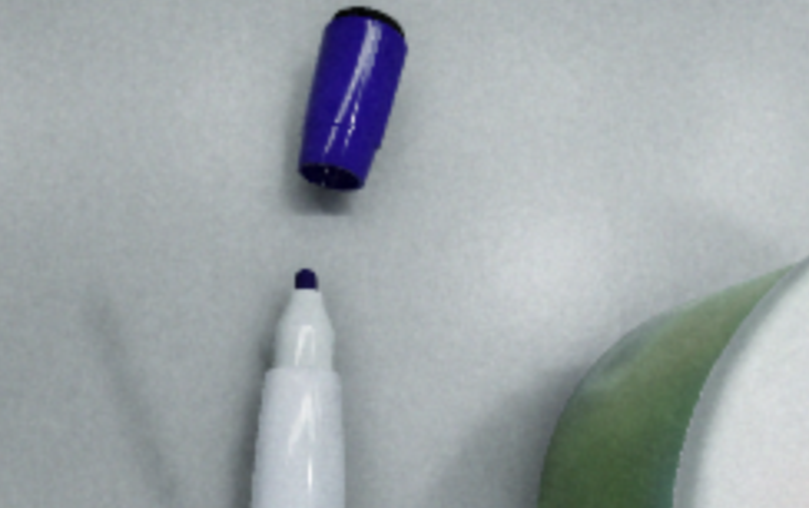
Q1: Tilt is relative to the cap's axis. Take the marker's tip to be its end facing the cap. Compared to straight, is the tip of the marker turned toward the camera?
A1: No
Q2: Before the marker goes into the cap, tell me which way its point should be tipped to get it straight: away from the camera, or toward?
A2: Toward
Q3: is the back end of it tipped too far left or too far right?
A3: right
